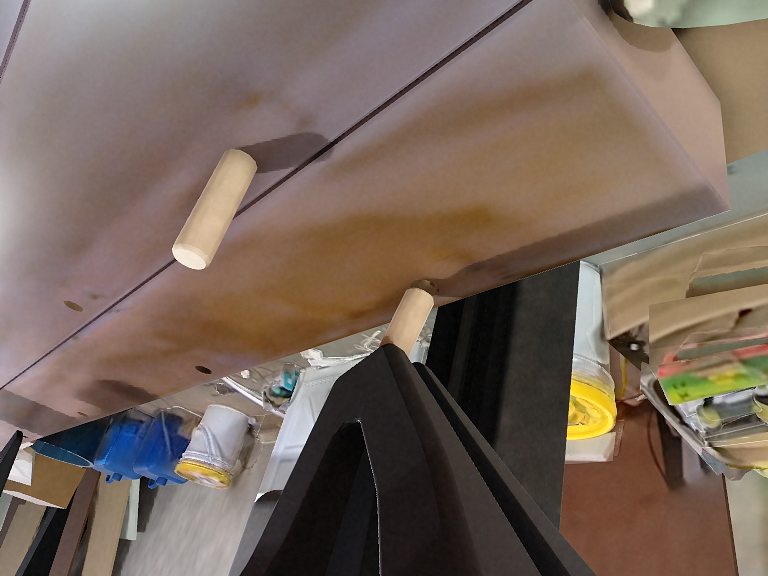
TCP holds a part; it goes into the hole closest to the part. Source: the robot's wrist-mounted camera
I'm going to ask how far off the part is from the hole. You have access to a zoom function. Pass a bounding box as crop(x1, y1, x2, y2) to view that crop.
crop(370, 260, 480, 370)
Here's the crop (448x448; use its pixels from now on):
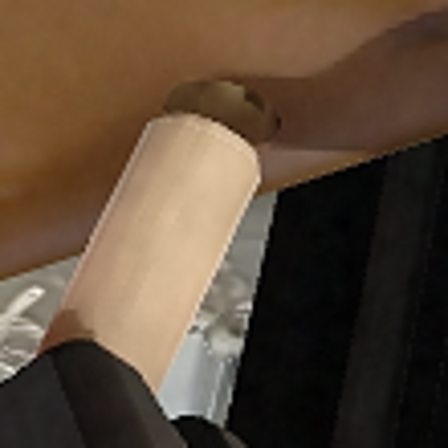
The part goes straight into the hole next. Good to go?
Not yet. Tilt the part's rear end 11.2 deg to the right and 13.7 deg nearer to the camera, pivoting on its leading end. Then slide it straight in.
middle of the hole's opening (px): [222, 114]
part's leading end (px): [210, 137]
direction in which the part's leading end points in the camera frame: [0.43, -0.85, 0.29]
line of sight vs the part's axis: 72.2 deg
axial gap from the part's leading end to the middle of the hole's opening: 1.7 mm
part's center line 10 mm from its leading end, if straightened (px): [163, 327]
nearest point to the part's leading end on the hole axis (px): [215, 143]
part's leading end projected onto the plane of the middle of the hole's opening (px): [217, 108]
